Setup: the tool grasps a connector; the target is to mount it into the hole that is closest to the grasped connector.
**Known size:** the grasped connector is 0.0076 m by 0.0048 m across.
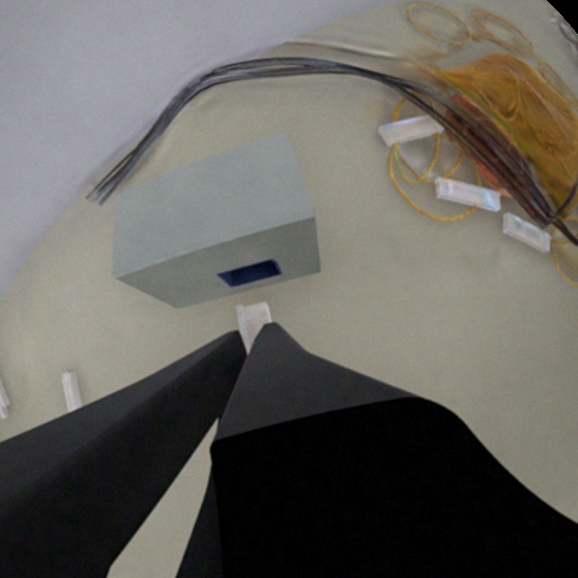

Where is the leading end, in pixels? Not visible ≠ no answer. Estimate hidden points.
(252, 304)

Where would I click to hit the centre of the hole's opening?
(251, 274)

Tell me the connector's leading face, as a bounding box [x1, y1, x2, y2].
[236, 299, 267, 309]

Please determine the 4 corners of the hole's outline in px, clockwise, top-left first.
(219, 274), (272, 259), (280, 274), (232, 286)

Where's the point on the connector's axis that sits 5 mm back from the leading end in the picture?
(255, 322)

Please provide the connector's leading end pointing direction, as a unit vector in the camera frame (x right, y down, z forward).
[-0.17, -0.93, 0.32]

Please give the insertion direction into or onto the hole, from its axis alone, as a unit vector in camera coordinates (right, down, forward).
[-0.17, -0.94, 0.30]

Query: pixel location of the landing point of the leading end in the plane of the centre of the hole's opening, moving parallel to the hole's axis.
(248, 287)

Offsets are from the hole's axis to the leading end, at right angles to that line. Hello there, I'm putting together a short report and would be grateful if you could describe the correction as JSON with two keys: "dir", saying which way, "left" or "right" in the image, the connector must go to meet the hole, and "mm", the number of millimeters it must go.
{"dir": "right", "mm": 1}

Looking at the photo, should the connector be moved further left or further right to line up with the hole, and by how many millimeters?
Further right, 1 mm

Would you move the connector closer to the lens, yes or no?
Yes

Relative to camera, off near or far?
Far

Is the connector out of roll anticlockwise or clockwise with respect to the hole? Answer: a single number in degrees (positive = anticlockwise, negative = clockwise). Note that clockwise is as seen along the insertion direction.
-3.0
